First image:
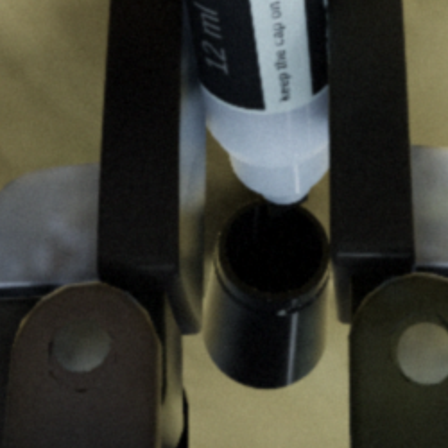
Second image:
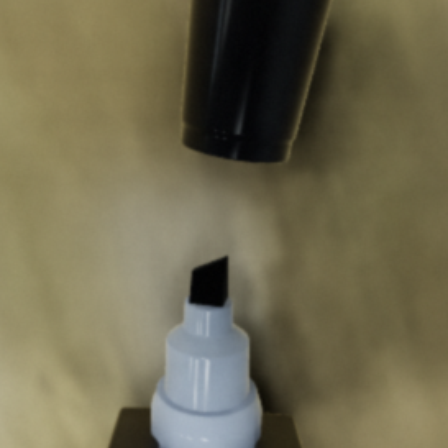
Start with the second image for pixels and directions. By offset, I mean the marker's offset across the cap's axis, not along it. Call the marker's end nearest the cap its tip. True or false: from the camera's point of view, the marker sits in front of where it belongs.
True
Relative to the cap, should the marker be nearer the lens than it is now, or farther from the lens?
Farther
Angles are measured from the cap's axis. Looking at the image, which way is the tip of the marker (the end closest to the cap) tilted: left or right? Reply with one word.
left
